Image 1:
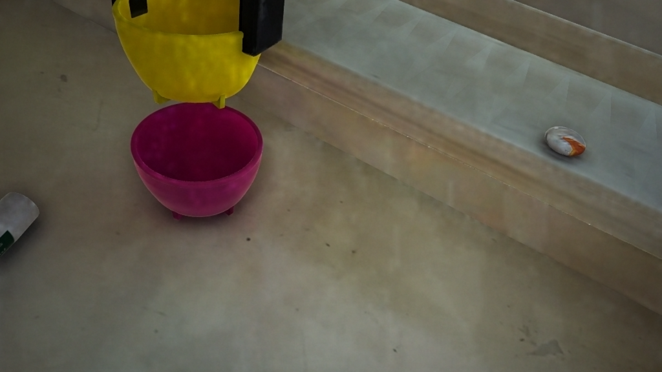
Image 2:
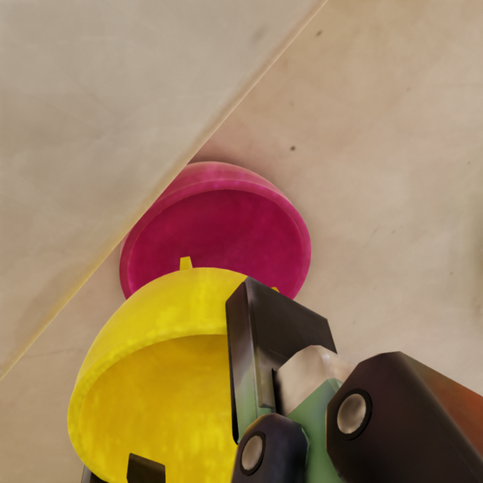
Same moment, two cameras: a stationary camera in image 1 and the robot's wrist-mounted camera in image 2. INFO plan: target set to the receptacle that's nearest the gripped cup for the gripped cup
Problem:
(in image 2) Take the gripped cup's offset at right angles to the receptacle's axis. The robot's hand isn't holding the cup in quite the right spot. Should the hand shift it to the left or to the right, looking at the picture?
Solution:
It should shift it to the right.

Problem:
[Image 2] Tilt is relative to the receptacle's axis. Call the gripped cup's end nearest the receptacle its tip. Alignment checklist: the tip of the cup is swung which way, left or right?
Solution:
right

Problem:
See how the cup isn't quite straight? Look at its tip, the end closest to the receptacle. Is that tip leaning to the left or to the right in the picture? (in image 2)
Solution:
Right

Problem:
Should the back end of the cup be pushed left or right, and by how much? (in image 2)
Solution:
Right, 7°

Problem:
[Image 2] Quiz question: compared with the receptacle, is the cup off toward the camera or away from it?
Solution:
Toward it

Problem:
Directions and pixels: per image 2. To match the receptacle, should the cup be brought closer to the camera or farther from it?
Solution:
Farther
